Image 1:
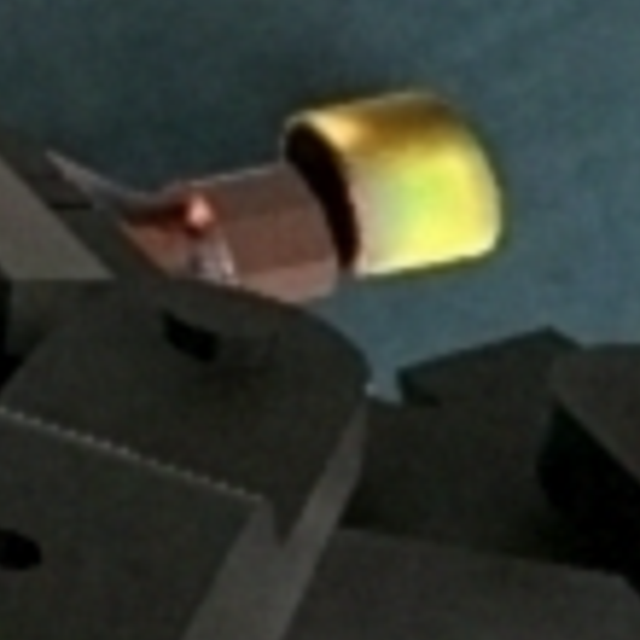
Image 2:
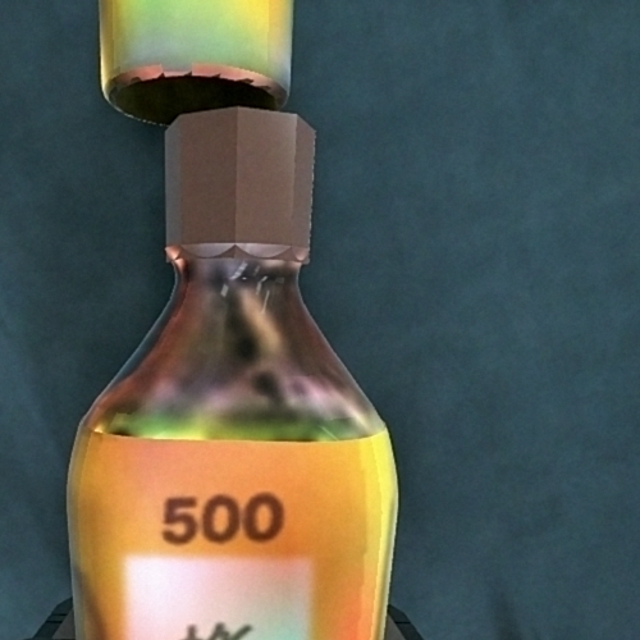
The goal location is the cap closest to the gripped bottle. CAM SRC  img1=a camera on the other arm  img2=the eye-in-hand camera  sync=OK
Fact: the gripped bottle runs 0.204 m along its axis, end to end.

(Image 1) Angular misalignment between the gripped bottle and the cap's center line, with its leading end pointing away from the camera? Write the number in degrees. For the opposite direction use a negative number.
0

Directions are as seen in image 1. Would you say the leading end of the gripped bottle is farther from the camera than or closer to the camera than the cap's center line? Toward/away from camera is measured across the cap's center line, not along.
farther

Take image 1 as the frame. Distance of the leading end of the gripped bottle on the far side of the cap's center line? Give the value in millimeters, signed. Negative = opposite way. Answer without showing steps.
6.0
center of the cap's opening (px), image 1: (320, 195)
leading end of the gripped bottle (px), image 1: (301, 228)
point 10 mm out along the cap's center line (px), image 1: (270, 204)
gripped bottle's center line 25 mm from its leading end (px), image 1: (180, 252)
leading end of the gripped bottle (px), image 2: (239, 131)
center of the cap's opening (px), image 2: (196, 105)
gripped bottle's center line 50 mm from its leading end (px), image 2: (234, 399)
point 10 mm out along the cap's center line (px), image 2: (195, 166)
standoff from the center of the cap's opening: 3.5 mm
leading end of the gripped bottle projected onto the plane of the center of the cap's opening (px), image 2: (240, 109)
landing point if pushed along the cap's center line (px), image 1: (318, 225)
